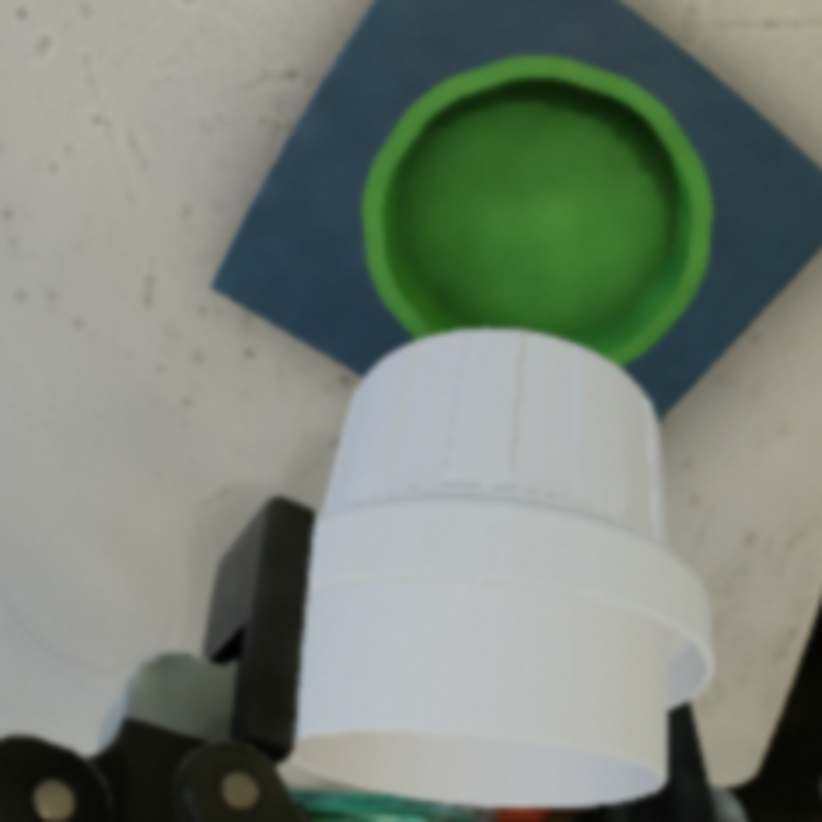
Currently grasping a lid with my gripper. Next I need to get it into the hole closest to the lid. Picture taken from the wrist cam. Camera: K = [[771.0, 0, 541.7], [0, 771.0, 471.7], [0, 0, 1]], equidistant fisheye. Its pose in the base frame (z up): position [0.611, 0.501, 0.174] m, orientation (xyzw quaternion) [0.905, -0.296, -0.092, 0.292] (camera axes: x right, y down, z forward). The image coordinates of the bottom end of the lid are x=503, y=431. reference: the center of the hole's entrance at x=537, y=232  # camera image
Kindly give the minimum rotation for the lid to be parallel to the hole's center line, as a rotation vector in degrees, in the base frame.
[-15, 15, 0]
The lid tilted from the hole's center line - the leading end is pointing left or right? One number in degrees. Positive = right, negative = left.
2
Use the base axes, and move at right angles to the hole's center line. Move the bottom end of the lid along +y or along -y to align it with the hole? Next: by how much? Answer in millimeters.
21.6 mm +y
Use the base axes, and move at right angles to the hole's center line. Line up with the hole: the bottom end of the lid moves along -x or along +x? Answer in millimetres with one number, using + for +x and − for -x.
23.7
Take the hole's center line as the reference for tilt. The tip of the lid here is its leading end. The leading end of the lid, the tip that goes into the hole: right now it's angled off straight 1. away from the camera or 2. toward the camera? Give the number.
2
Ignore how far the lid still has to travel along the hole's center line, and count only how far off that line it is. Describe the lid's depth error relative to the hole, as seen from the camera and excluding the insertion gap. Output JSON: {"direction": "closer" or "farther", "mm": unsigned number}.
{"direction": "farther", "mm": 31.7}
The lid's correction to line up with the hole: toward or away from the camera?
Toward
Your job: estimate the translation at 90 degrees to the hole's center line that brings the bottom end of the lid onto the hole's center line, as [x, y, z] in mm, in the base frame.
[23.7, 21.6, 0.0]
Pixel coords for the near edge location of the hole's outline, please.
x=545, y=77
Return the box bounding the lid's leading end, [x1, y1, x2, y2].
[353, 323, 657, 509]
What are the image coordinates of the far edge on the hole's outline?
x=530, y=369
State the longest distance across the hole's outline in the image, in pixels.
310
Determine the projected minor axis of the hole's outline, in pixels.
289
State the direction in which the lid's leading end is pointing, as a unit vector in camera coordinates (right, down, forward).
[0.05, -0.83, 0.55]
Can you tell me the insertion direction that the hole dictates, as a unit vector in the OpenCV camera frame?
[-0.01, -0.58, 0.81]
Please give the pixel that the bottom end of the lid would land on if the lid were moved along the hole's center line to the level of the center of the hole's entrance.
x=507, y=372
